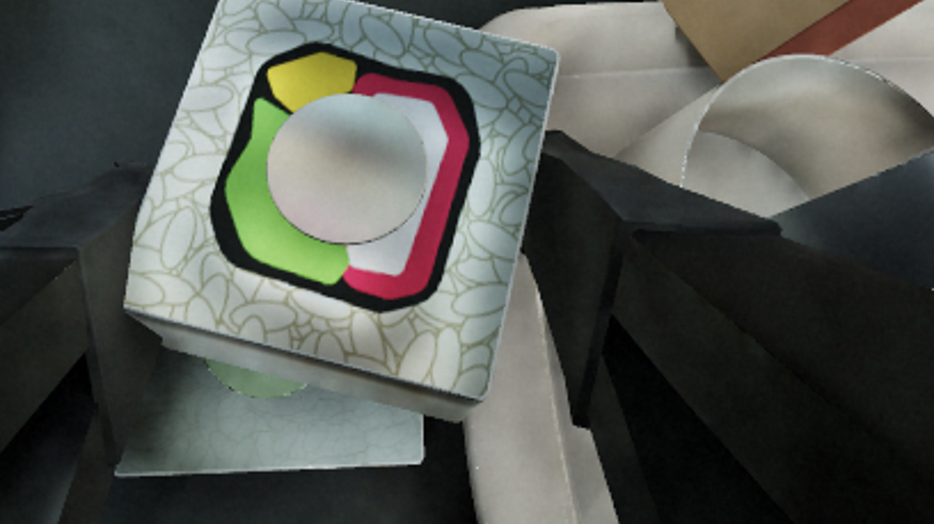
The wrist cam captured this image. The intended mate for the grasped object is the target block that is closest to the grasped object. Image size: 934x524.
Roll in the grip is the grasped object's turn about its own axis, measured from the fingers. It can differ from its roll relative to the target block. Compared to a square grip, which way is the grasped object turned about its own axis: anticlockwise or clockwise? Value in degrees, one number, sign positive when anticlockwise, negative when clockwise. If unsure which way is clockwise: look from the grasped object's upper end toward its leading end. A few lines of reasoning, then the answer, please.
Across its leading end, its midline runs from (211, 201) to (495, 272)
Square in the fingers, that would run from (204, 240) to (498, 233)
So it's rolled about 16° clockwise
Answer: -16

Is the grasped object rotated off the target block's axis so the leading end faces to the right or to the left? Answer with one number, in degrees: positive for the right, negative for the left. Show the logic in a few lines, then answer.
Leading end at (352, 236)
20 mm back along its center line: (348, 179)
If it were straight, that would be at (393, 190)
The difference has a component of 44.1 px to the left
At about 9.48 px/mm, that's 44.1 / 9.48 = 4.7 mm
Its upper end leans asin(4.7 / 20) = 14° that way, so its leading end points to the right
Answer: +14

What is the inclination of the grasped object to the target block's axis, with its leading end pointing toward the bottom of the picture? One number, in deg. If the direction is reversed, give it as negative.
+3

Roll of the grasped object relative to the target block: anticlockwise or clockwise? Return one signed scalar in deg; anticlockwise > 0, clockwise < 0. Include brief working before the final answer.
Across its leading end, its midline runs from (211, 201) to (495, 272)
Matched to the target block, that would run from (204, 241) to (498, 232)
So it's rolled about 16° clockwise
Answer: -16

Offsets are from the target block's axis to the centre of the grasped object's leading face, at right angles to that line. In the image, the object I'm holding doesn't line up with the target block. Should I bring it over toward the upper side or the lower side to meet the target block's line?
lower

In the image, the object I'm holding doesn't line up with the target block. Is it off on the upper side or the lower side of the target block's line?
upper

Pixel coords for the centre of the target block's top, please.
(277, 317)

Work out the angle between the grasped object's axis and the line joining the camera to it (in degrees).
17

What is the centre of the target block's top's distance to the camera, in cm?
10.9 cm

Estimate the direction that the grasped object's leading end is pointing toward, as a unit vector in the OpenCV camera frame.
[-0.04, 0.34, 0.94]

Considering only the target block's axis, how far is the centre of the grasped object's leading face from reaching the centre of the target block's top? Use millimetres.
Hard to tell when looking along the axis: roughly 0 to 9 mm. A look from the side would settle it.

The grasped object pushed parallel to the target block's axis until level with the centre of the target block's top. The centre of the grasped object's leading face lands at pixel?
(342, 248)

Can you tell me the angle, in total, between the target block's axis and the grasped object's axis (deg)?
14
